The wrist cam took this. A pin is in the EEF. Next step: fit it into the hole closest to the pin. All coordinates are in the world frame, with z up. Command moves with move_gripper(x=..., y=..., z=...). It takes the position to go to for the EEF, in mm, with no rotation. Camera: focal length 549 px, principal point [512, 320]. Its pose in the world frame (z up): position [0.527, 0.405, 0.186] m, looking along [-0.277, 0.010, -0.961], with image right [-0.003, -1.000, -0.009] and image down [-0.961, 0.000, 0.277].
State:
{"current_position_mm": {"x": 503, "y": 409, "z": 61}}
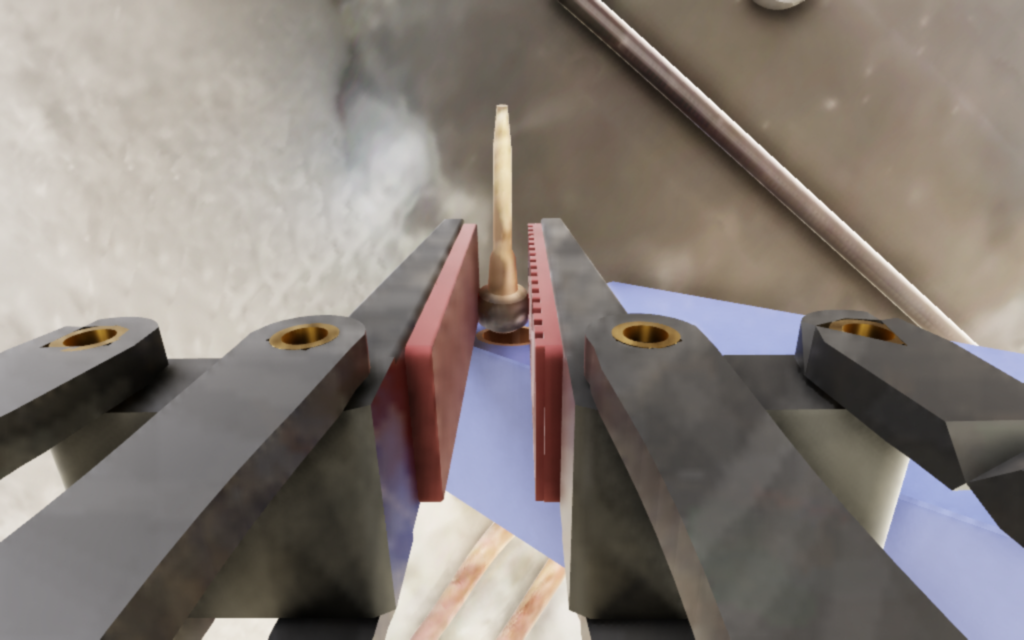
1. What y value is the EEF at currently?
409
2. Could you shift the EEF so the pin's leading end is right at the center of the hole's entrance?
move_gripper(x=501, y=407, z=61)
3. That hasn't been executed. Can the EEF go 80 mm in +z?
move_gripper(x=503, y=409, z=141)
